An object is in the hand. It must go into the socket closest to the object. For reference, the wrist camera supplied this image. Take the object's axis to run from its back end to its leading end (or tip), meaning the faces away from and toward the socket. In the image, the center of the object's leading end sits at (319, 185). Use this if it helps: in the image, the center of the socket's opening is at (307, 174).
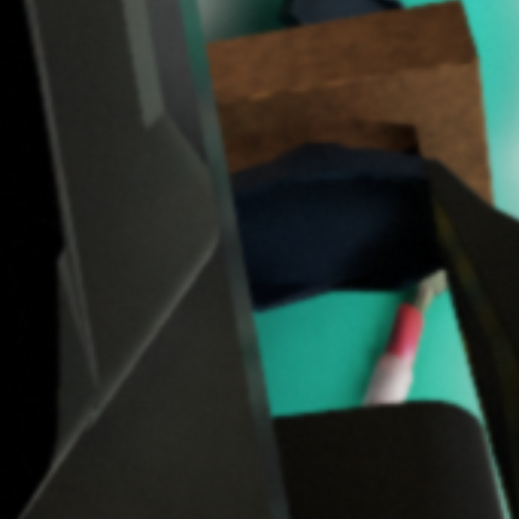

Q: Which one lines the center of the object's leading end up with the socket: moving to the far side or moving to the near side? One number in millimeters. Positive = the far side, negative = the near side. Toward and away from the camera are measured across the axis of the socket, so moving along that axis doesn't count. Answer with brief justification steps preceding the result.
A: Leading end at (319, 185), socket at (307, 174)
Gap along the axis ≈ 7.0 mm
Pushed straight in, it lands at (318, 162)
Its miss has a component of 11.5 px to the near side
Scale that way ≈ 2.69 px/mm
Offset = 11.5 / 2.69 = 4.3 mm
Final answer: 4.3
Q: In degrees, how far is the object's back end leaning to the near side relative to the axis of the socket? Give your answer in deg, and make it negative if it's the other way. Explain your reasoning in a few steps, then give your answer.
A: If it were straight, the object would be seen about 52° from end-on
It's seen about 29° from end-on
Its back end leans 52 - 29 = 23° to the near side, so its leading end points to the far side
Final answer: 23
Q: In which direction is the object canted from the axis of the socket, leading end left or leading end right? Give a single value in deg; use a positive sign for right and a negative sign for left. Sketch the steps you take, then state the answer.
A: Leading end at (319, 185)
20 mm back along its center line: (315, 233)
If it were straight, that would be at (321, 263)
The difference has a component of 5.4 px left
At about 4.82 px/mm, that's 5.4 / 4.82 = 1.1 mm
Its back end leans asin(1.1 / 20) = 3° that way, so its leading end points right
Final answer: 3
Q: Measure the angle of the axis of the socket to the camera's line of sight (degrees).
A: 51 deg
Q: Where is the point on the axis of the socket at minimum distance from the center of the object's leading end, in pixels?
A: (307, 197)
